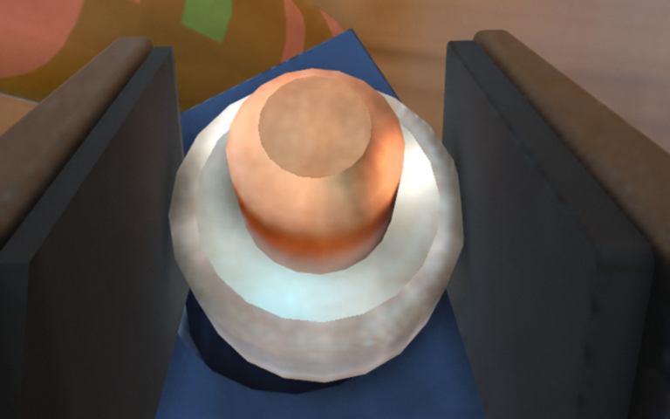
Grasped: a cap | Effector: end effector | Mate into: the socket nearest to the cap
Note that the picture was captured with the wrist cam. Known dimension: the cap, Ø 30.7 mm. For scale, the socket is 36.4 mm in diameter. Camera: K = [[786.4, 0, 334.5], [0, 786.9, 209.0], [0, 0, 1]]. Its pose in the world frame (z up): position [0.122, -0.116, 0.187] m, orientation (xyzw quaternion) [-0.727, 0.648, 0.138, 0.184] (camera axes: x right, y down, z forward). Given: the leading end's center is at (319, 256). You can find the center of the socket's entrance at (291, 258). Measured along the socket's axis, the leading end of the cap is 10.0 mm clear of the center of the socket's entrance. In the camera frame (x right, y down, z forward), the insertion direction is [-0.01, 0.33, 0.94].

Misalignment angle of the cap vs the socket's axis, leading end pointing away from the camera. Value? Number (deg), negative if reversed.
-1

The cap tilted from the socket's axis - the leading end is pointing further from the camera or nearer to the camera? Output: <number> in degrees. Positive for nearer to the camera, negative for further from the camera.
1

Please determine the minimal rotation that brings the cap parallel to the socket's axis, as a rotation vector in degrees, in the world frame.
[0, -1, -1]

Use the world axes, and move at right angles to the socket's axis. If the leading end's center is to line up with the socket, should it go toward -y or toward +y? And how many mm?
4.1 mm +y

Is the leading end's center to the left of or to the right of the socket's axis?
right

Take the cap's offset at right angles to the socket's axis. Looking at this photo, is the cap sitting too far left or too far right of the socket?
It's sitting too far right.

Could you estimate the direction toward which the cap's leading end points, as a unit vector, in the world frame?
[-0.32, 0.39, -0.86]

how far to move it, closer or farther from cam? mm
farther, 3.0 mm

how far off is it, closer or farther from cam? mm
closer, 3.0 mm

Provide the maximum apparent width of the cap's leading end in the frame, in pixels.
248

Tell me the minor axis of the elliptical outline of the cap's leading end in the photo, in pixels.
236

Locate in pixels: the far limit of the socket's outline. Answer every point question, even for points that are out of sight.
(280, 137)

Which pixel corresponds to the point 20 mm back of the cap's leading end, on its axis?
(317, 197)

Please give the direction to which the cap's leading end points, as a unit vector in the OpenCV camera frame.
[-0.01, 0.35, 0.94]

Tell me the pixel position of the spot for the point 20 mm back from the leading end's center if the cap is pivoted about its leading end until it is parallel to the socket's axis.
(317, 201)

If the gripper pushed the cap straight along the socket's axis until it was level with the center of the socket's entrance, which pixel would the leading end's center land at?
(320, 276)
